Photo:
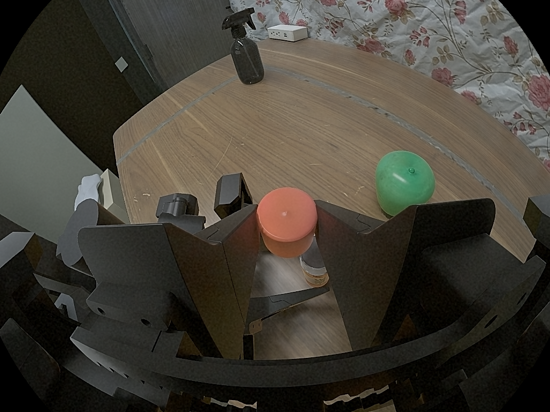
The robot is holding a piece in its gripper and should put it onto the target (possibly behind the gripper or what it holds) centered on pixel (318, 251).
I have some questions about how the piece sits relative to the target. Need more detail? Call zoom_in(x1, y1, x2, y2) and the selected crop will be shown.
zoom_in(240, 170, 380, 310)
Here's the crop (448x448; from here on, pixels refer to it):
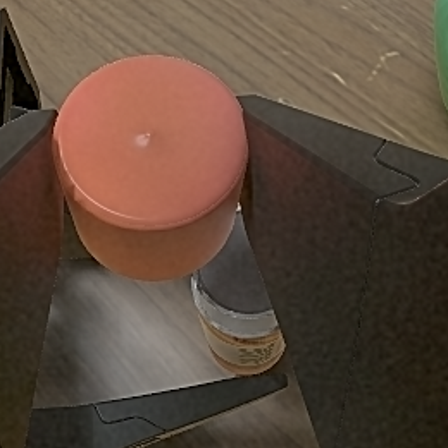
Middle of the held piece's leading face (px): [154, 203]
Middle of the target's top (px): [250, 260]
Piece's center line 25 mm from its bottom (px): [150, 133]
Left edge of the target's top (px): [190, 270]
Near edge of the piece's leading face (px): [165, 281]
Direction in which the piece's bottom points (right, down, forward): [0.08, 0.49, 0.87]
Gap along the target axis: 30.3 mm
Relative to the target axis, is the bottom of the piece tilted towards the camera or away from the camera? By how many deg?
0°
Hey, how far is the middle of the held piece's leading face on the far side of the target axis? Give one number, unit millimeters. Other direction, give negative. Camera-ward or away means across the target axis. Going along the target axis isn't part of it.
4.2
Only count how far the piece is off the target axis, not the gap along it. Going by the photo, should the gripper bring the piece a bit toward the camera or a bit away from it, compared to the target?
A bit toward the camera, 4.2 mm.
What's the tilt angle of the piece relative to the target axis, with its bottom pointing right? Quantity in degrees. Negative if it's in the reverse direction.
-6
